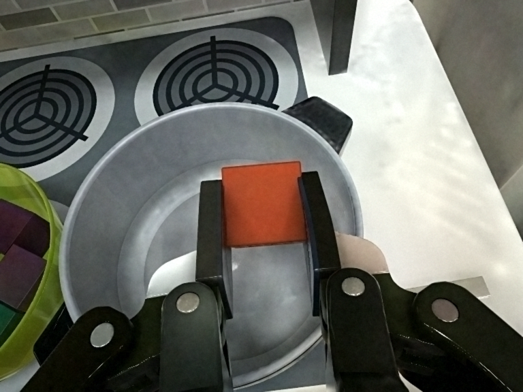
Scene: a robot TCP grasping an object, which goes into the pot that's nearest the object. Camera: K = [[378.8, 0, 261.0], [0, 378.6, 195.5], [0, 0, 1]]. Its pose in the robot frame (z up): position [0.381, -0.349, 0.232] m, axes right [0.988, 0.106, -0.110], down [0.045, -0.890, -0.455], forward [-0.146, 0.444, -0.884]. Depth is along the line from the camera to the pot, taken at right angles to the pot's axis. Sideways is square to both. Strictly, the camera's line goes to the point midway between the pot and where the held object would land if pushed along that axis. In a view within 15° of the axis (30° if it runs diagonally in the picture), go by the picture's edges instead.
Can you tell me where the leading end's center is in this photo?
(265, 212)
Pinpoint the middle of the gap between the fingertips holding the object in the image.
(263, 198)
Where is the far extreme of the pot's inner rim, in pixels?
(167, 117)
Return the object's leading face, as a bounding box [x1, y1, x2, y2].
[230, 176, 302, 248]
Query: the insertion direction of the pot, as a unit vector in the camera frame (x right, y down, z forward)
[0.11, 0.45, 0.88]
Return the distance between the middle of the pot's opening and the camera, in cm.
15.6 cm
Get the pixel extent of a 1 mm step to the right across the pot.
2.5
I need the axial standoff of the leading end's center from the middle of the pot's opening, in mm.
13.0 mm
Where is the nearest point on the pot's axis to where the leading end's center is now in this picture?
(198, 206)
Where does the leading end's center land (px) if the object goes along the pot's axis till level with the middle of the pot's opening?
(269, 225)
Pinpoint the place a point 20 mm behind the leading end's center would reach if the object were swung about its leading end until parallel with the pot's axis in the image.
(259, 185)
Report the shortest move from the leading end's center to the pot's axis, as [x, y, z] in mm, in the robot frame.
[-25.9, 1.0, 0.0]
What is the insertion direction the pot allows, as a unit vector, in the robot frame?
[0.00, 0.00, -1.00]
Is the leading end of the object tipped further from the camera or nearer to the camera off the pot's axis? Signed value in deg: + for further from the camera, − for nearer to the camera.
18
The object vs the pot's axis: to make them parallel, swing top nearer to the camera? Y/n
No
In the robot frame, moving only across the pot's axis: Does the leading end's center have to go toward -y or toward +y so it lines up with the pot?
+y
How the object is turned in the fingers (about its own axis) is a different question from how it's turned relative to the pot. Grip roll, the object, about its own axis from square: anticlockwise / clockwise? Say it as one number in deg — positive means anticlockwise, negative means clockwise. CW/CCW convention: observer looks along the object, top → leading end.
-1
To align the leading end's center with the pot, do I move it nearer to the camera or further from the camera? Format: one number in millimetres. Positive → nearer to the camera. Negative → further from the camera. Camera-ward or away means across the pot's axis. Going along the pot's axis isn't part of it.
-13.4
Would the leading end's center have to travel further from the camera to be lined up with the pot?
Yes
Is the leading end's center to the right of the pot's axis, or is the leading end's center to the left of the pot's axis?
Right
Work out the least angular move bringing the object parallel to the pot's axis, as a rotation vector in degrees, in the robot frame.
[-18, -6, 0]
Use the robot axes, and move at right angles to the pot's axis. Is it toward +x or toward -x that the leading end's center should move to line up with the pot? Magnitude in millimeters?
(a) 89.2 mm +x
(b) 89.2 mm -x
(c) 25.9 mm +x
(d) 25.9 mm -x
d
